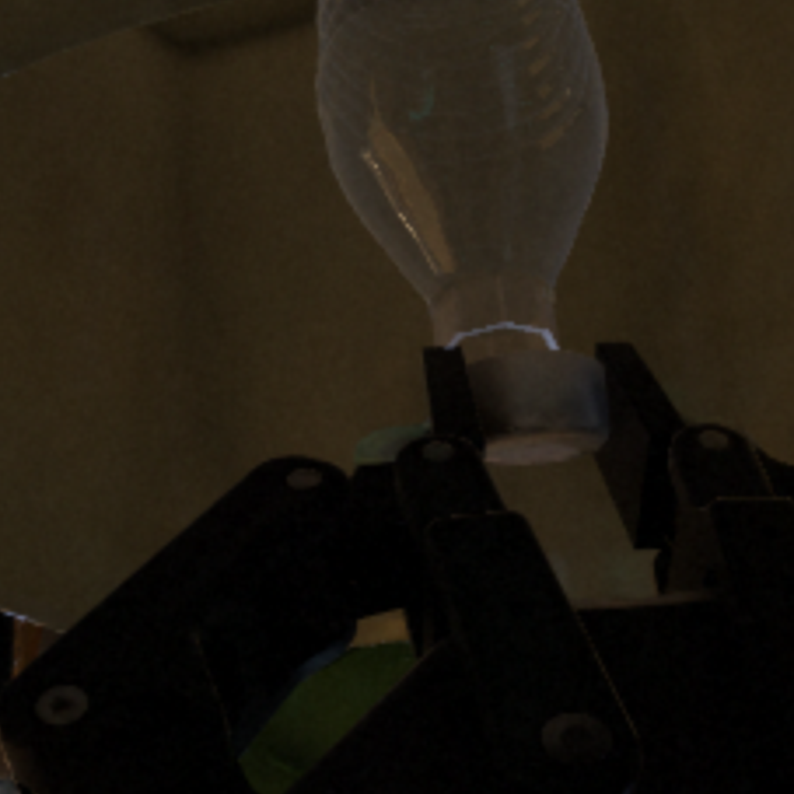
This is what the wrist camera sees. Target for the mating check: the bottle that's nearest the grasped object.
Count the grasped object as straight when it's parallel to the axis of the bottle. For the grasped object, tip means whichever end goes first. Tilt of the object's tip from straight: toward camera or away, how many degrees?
Toward, 10°
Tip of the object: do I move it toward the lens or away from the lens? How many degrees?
Away from the lens, 10°
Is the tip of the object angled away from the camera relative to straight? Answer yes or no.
no
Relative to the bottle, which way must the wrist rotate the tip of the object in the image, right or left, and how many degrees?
Left, 3 degrees
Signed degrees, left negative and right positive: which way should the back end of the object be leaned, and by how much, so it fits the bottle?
+3°
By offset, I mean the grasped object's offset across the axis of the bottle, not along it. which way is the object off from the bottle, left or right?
right
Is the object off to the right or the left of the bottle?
It's off to the right.
